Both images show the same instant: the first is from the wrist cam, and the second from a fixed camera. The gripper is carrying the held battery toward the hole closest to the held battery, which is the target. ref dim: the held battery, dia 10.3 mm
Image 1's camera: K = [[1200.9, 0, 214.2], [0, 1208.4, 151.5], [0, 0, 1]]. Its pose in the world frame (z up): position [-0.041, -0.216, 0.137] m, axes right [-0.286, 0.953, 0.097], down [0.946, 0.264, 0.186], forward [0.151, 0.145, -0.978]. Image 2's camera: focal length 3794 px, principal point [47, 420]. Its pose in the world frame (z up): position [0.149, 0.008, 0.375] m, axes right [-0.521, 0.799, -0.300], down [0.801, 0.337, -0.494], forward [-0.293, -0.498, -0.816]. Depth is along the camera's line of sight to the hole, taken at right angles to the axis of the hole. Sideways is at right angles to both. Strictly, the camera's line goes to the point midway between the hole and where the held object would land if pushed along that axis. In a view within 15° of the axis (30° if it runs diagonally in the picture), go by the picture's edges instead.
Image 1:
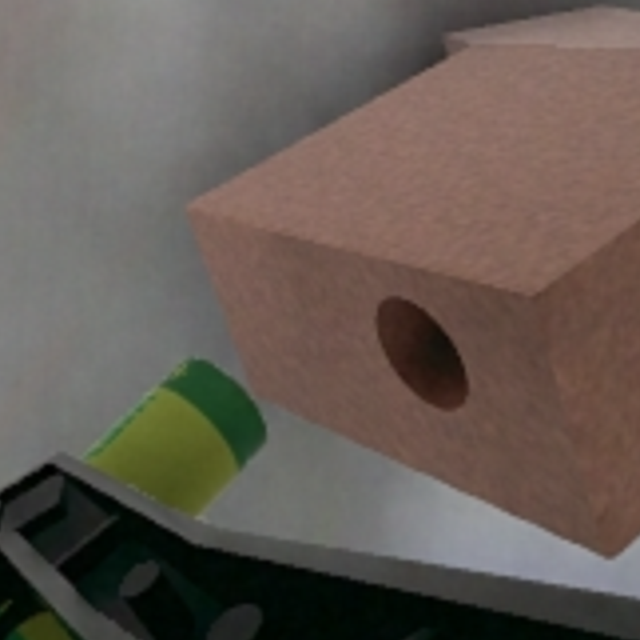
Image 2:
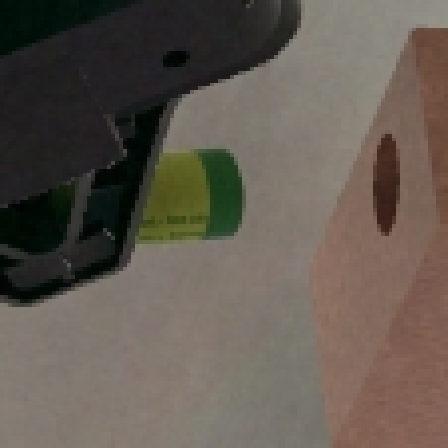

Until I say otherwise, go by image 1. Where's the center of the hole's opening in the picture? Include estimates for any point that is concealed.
[420, 354]
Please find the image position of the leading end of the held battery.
[234, 391]
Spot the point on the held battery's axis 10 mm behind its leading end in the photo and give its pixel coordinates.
[155, 471]
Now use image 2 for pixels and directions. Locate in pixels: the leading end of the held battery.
[236, 192]
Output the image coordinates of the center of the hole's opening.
[386, 183]
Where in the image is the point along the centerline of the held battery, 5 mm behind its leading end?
[195, 195]
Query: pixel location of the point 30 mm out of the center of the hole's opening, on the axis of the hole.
[116, 179]
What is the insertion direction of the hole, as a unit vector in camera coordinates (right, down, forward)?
[0.99, 0.01, 0.17]
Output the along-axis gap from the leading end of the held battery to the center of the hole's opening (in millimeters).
15.0 mm
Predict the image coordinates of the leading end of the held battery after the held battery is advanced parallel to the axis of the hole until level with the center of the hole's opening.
[368, 194]
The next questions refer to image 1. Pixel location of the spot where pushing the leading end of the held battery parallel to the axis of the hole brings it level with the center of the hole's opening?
[359, 308]
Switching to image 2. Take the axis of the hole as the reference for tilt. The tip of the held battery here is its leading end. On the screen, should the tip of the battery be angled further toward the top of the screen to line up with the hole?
No
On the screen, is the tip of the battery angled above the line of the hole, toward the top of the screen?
Yes
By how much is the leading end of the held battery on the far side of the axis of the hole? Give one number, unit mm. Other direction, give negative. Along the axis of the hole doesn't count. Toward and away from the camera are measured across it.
7.7
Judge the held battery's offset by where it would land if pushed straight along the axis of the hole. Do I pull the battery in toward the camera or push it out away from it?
Pull it in toward the camera, 7.7 mm.
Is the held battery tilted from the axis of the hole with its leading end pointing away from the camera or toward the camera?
away
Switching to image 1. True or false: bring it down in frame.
True
